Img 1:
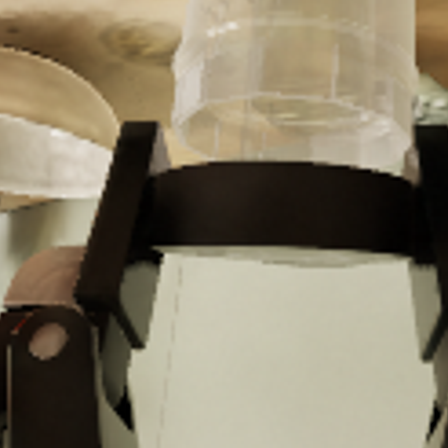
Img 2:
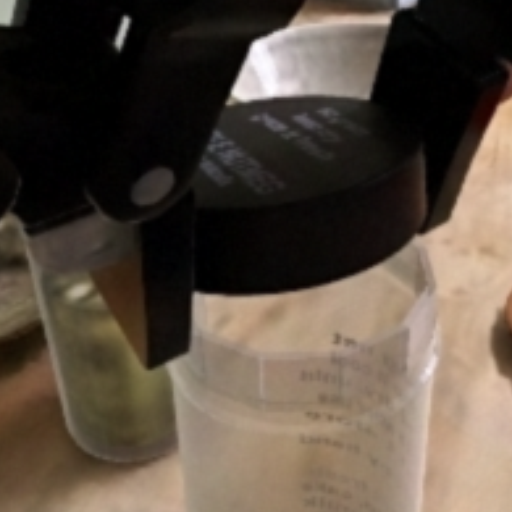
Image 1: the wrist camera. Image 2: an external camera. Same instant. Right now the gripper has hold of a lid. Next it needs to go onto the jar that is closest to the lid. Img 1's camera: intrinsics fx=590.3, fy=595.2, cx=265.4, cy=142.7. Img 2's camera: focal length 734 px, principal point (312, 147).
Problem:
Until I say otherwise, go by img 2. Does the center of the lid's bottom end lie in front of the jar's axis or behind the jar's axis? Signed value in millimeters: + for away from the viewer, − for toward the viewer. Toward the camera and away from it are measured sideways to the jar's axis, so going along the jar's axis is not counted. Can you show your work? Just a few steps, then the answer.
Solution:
Img 2: leading end at (276, 215), jar at (301, 267)
Img 1: leading end at (284, 186), jar at (289, 144)
Let g be the gap along the axis, d the offset away from img 2's camera, and s the offset to the right in img 2
s ≈ -3.8 mm
In img 2 it looks 8.9 mm out along the axis: 0.82 g + 0.58 d + 0.01 s = 8.9
In img 1 it looks -0.4 mm across the axis (right is positive): -0.5 d - 0.87 s = -0.4
Solving: g = 5.7 mm, d = 7.4 mm
Answer: 7.4
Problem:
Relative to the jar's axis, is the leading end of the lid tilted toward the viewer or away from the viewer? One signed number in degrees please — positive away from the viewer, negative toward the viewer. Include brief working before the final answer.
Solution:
If it were straight, the lid would be seen about 59° from end-on
It's seen about 64° from end-on
Its rear end leans 64 - 59 = 5° away from the viewer, so its leading end points toward the viewer
Answer: -5
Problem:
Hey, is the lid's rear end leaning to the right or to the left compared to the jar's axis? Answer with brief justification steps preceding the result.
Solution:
Leading end at (276, 215)
10 mm back along its center line: (269, 161)
If it were straight, that would be at (273, 162)
The difference has a component of 4.7 px to the left
At about 6.06 px/mm, that's 4.7 / 6.06 = 0.8 mm
Its rear end leans asin(0.8 / 10) = 5° that way, so its leading end points to the right
Answer: left
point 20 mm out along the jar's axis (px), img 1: (283, 252)
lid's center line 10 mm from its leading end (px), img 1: (282, 238)
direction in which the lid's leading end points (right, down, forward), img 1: [0.04, -0.97, 0.24]
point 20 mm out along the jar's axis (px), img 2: (297, 159)
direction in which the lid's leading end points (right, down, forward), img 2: [0.11, 0.93, 0.36]
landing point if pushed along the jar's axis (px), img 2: (278, 243)
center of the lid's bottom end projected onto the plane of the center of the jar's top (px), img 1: (286, 158)
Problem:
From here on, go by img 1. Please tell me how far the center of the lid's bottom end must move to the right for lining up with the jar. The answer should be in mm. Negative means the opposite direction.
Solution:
0.4
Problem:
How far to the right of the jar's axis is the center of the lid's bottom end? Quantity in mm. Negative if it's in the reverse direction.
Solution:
-0.4
